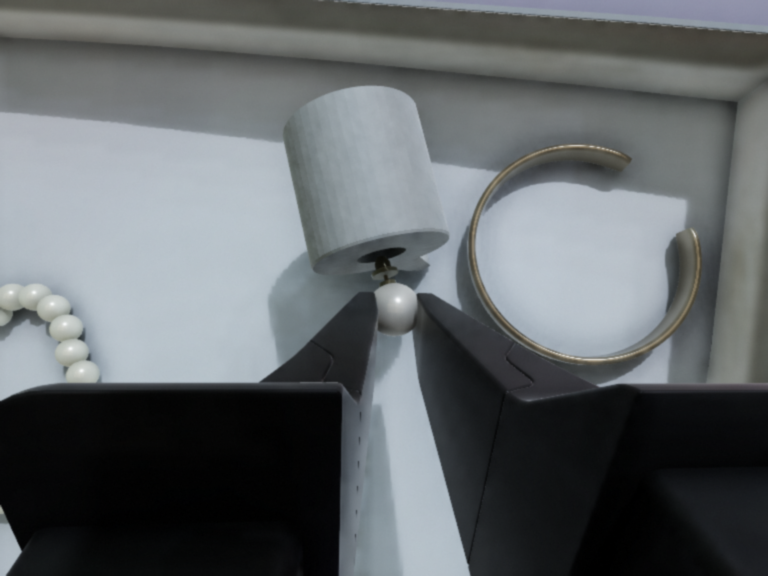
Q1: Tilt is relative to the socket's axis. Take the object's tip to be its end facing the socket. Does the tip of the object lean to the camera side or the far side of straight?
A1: It leans to the far side, by 7°.
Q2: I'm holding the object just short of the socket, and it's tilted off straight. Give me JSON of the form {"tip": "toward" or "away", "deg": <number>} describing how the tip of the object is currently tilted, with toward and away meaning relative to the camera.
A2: {"tip": "away", "deg": 7}
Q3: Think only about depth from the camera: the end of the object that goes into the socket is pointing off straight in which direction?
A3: Away from the camera
